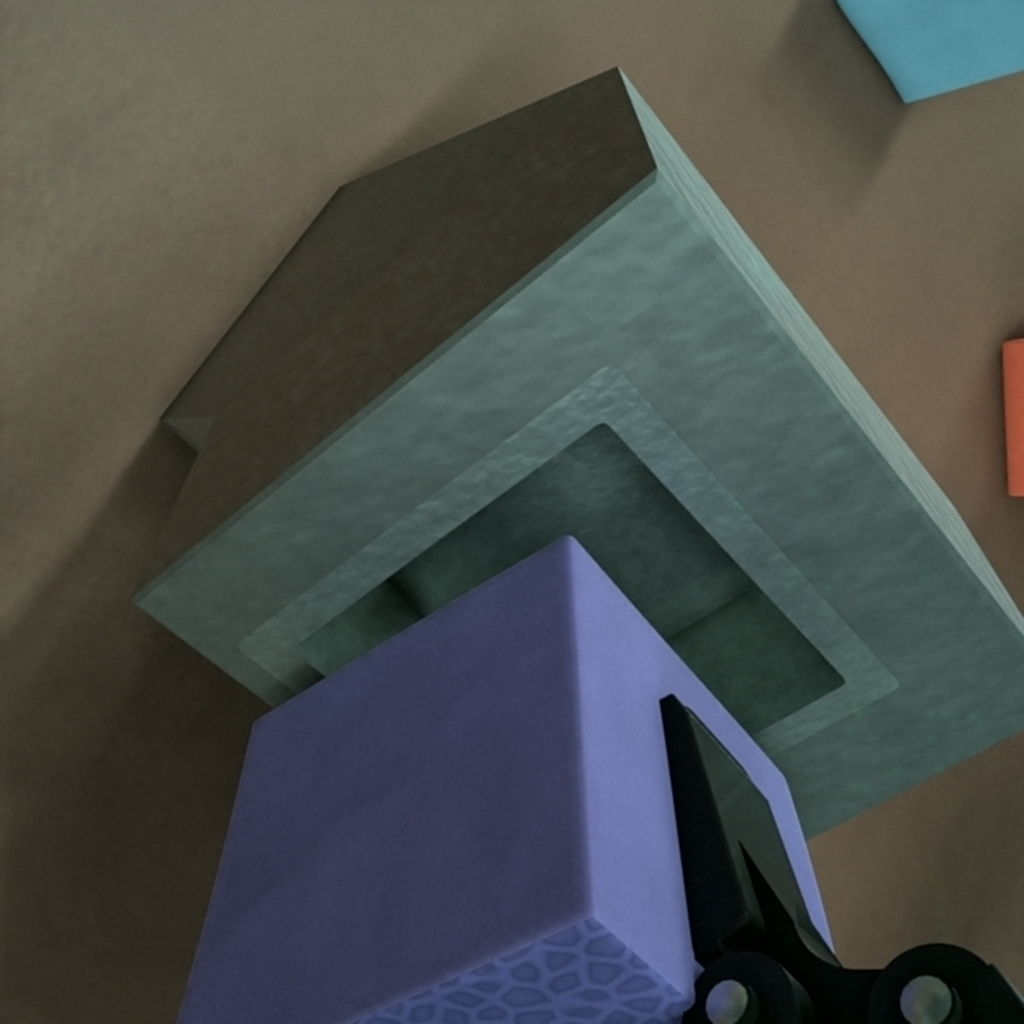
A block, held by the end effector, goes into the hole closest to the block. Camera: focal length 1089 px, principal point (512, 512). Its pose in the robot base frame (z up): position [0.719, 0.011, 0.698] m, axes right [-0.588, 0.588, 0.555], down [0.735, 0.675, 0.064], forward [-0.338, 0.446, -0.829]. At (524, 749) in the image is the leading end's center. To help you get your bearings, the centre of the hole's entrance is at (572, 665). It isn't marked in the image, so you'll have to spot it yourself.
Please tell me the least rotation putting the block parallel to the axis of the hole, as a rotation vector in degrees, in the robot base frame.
[0, -1, 0]

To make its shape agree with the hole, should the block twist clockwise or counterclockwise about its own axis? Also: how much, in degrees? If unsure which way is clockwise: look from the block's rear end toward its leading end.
Counterclockwise, 4°

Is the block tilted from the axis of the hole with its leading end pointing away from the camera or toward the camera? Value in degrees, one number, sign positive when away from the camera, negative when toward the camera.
-1

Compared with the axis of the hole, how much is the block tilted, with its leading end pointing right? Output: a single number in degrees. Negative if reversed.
0

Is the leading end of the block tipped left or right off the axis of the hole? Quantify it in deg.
0°

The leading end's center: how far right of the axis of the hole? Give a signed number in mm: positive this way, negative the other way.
-8.0

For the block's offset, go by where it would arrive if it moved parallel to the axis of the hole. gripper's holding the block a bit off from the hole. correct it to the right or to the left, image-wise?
to the right

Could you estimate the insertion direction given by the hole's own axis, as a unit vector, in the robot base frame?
[-0.69, 0.00, -0.73]

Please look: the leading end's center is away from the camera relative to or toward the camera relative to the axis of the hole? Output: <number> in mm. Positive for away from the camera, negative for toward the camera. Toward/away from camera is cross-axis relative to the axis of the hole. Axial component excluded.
10.6

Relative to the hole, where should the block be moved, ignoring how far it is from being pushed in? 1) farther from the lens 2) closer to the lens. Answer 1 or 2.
2

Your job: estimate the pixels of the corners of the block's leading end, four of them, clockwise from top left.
(250, 719), (569, 529), (788, 777), (491, 915)

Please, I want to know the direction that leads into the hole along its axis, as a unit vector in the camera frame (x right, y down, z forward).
[0.00, -0.55, 0.84]

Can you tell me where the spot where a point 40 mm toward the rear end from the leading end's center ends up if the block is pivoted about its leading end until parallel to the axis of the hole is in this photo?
(527, 979)

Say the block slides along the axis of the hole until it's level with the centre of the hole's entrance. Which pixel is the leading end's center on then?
(524, 716)
